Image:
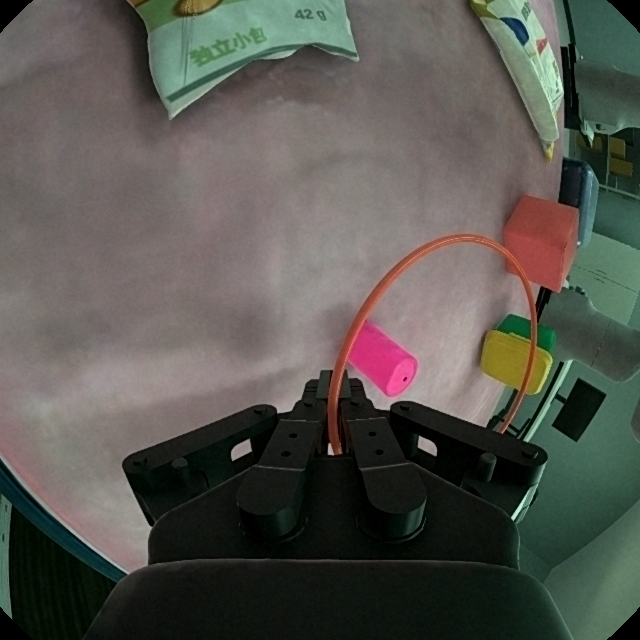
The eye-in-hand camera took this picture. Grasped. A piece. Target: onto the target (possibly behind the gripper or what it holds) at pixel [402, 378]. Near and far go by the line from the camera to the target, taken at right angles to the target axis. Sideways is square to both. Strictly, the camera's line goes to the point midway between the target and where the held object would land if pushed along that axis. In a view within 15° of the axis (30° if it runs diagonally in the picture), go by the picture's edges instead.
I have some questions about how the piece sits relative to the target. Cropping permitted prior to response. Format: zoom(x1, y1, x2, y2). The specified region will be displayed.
zoom(280, 220, 640, 580)
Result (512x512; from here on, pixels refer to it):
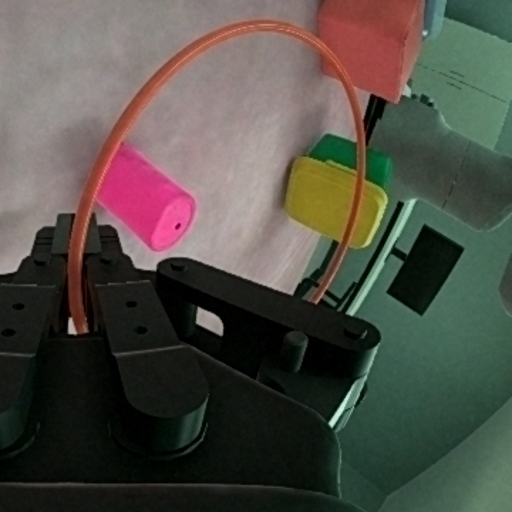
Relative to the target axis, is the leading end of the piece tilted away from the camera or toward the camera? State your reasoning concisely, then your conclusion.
Leading end at (254, 228)
10 mm back along its center line: (274, 238)
If it were straight, that would be at (276, 242)
The difference has a component of 2.6 px toward the camera
At about 0.79 px/mm, that's 2.6 / 0.79 = 3.3 mm
Its back end leans asin(3.3 / 10) = 19° that way, so its leading end points away from the camera
=> away
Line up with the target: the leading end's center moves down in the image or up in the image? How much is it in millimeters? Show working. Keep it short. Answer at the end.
Leading end at (254, 228), target at (174, 224)
Gap along the axis ≈ 32.5 mm
Pushed straight on, it lands at (190, 187)
Its miss has a component of 40.2 px up in the image
Scale that way ≈ 2.47 px/mm
Offset = 40.2 / 2.47 = 16.3 mm
=> down, 16.3 mm
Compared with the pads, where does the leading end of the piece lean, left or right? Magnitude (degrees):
Unclear from this view: probably between 38° left and 3° left. I'd look again from closer, or from another side.
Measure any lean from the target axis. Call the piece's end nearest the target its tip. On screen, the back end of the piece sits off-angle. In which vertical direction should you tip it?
Down
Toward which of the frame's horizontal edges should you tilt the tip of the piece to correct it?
Toward the top edge
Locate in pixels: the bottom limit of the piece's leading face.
(141, 389)
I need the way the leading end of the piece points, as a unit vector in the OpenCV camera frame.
[-0.33, -0.20, 0.92]
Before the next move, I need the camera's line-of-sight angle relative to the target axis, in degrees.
61°
